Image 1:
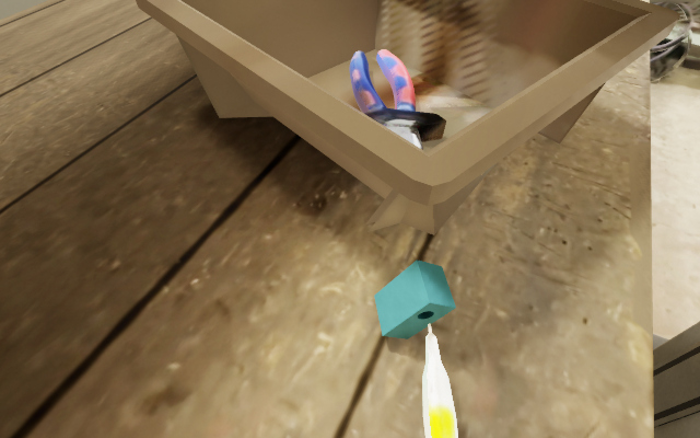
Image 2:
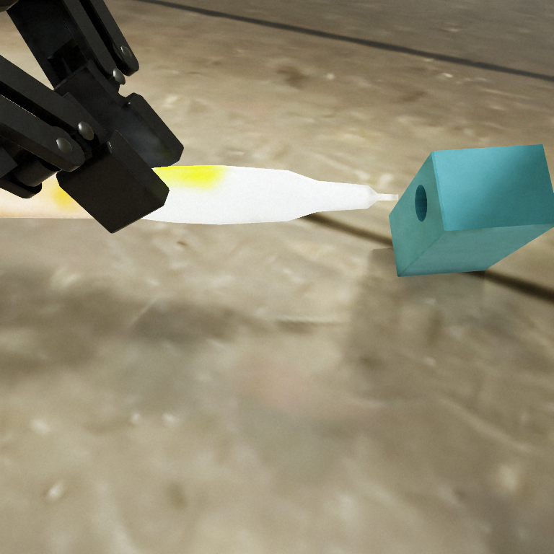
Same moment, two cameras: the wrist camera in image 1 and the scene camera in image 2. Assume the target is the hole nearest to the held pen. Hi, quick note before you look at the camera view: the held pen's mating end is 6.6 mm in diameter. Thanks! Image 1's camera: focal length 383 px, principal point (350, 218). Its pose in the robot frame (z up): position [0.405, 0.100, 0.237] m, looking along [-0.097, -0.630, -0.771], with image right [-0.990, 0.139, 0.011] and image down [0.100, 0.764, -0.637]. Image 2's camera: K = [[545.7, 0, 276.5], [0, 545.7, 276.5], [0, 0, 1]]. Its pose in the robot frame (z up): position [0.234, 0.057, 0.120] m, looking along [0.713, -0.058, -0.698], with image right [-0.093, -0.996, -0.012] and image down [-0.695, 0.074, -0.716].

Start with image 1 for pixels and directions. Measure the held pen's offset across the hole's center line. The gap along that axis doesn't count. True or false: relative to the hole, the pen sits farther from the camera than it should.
False

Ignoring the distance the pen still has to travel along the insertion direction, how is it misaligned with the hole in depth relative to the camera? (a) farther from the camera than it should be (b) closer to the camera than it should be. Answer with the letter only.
b
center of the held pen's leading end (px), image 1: (429, 324)
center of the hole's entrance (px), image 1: (425, 315)
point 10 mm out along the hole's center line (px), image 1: (430, 331)
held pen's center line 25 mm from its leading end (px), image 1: (434, 370)
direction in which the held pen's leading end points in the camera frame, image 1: [0.02, -0.78, 0.62]
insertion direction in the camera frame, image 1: [-0.14, -0.76, 0.63]
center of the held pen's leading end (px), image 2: (398, 197)
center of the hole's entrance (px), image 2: (420, 203)
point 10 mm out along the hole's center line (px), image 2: (383, 205)
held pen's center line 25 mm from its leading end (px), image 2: (301, 196)
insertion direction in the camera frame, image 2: [1.00, -0.07, 0.06]
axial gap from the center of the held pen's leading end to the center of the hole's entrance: 6.4 mm
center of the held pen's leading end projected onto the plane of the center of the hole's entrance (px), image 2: (422, 195)
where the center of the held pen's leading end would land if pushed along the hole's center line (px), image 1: (426, 313)
